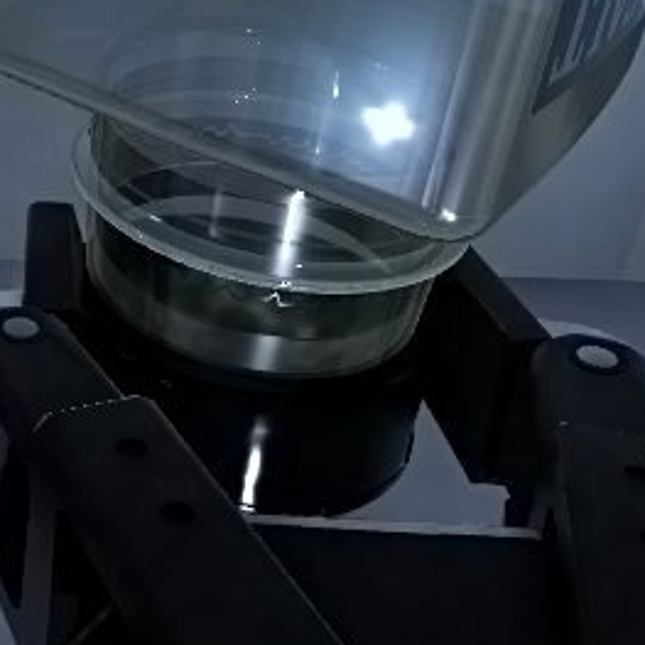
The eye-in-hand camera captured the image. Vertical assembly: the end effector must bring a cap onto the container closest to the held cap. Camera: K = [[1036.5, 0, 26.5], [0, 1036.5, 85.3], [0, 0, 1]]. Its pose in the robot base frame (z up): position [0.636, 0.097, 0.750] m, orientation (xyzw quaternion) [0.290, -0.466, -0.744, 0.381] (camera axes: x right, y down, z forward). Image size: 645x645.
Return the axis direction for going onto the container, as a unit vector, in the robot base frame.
[0.00, 0.00, -1.00]

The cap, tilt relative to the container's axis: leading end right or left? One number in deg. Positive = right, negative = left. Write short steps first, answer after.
Leading end at (245, 292)
10 mm back along its center line: (235, 349)
If it were straight, that would be at (234, 346)
The difference has a component of 1.6 px right
At about 6.7 px/mm, that's 1.6 / 6.7 = 0.2 mm
Its tail end leans asin(0.2 / 10) = 1° that way, so its leading end points left
=> -1

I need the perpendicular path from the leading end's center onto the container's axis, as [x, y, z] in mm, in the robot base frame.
[0.1, 0.2, 0.0]

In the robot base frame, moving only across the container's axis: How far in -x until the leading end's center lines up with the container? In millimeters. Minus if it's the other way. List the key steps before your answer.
Move right ≈ -0.2 mm, along [-0.28, -0.96, 0.00]
Move away from the camera ≈ 0.0 mm, along [-0.96, 0.28, 0.00]
x: -0.2 × -0.28 + 0.0 × -0.96 = 0.1 mm
=> -0.1

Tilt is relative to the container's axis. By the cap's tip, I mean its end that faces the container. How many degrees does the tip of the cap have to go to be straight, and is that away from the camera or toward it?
5°, toward the camera

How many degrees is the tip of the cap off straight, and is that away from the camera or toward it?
5°, away from the camera
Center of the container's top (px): (247, 271)
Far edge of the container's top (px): (262, 196)
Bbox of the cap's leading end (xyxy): [64, 212, 437, 402]
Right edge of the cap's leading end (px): (436, 331)
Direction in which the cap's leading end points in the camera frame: [0.08, -0.95, -0.31]
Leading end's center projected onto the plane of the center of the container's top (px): (248, 272)
